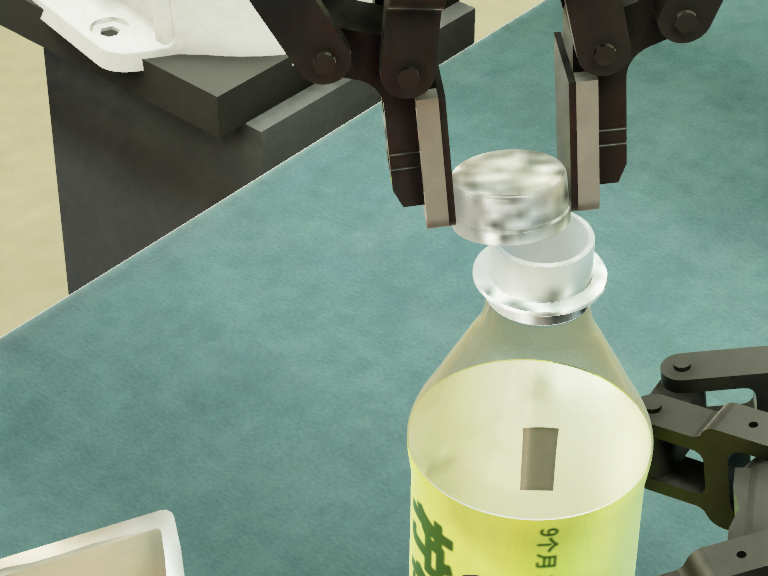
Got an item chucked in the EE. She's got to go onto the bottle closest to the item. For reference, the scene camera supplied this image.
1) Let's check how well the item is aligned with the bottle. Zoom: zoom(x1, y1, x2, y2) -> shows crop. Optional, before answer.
zoom(370, 60, 650, 340)
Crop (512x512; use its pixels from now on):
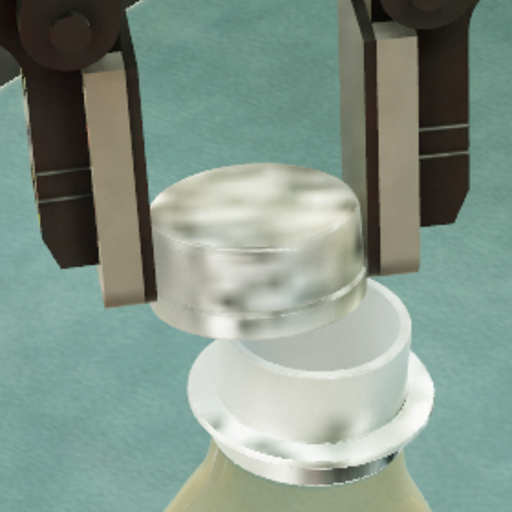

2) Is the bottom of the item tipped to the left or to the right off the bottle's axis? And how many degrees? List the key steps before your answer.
Bottom at (257, 292)
10 mm back along its center line: (253, 221)
If it were straight, that would be at (260, 227)
The difference has a component of 7.5 px to the left
At about 7.92 px/mm, that's 7.5 / 7.92 = 0.9 mm
Its rear end leans asin(0.9 / 10) = 5° that way, so its bottom points to the right
Answer: Right, 5°

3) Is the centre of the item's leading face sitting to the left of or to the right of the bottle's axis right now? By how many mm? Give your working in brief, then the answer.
Bottom at (257, 292), bottle at (315, 319)
Gap along the axis ≈ 4.8 mm
Pushed straight on, it lands at (256, 323)
Its miss has a component of 58.1 px to the left
Scale that way ≈ 7.8 px/mm
Offset = 58.1 / 7.8 = 7.4 mm
Answer: Left, 7.4 mm

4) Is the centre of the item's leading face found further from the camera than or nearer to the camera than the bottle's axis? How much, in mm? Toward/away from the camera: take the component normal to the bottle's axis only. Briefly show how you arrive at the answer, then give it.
Bottom at (257, 292), bottle at (315, 319)
Gap along the axis ≈ 4.8 mm
Pushed straight on, it lands at (256, 323)
Its miss has a component of 5.9 px nearer to the camera
Scale that way ≈ 4.51 px/mm
Offset = 5.9 / 4.51 = 1.3 mm
Answer: Nearer, 1.3 mm

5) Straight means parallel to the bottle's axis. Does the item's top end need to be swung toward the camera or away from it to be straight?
The top end needs to be swung toward the camera.

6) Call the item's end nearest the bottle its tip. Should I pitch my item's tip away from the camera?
Yes.
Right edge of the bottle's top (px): (412, 323)
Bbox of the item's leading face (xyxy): [149, 245, 367, 341]
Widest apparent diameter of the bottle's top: 193 px
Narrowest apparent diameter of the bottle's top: 111 px
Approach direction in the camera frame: [0.00, 0.80, 0.60]
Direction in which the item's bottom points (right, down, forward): [0.08, 0.88, 0.46]
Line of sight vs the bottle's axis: 55°
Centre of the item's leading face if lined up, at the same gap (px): (316, 288)
